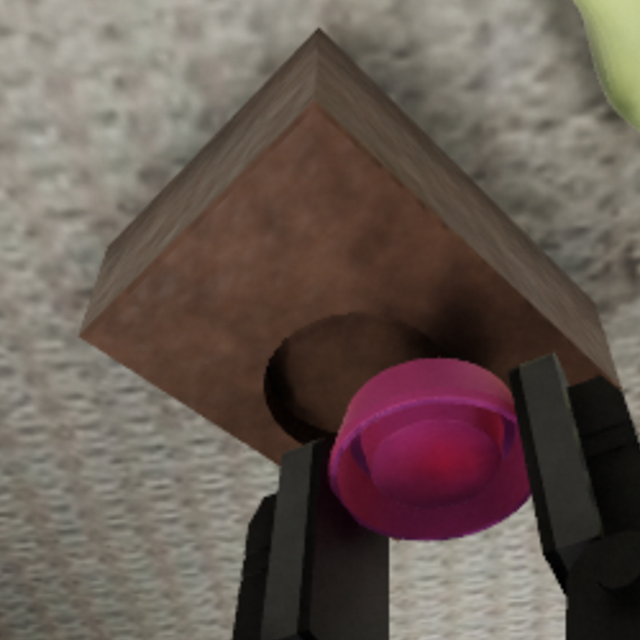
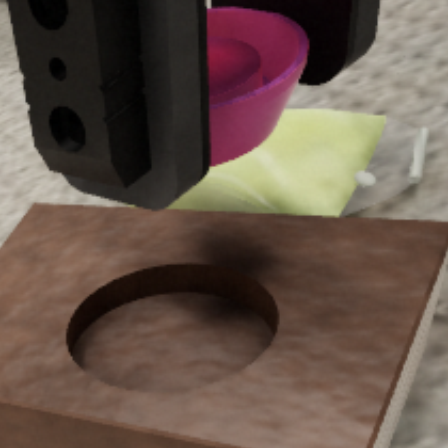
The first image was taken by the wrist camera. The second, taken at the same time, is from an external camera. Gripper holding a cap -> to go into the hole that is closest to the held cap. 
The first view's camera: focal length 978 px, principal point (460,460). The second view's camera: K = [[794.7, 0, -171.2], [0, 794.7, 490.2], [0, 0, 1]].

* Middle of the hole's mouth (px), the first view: (359,390)
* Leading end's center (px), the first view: (431,421)
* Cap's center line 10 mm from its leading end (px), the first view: (437,472)
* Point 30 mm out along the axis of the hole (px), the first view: (360,517)
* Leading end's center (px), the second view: (187,126)
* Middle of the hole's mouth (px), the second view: (167,323)
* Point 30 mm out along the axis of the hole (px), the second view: (161,157)
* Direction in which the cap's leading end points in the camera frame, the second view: [0.29, 0.60, 0.75]
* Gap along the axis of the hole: 24.6 mm
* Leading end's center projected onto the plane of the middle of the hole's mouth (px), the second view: (188,258)
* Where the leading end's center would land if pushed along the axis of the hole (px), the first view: (422,322)
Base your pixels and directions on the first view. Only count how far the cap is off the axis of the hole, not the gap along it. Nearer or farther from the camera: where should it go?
farther
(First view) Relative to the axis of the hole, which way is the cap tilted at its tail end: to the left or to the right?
Right
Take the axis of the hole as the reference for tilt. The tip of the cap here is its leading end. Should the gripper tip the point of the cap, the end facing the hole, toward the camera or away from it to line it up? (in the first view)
Away from it
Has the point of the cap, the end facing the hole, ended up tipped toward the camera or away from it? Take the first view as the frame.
Toward the camera
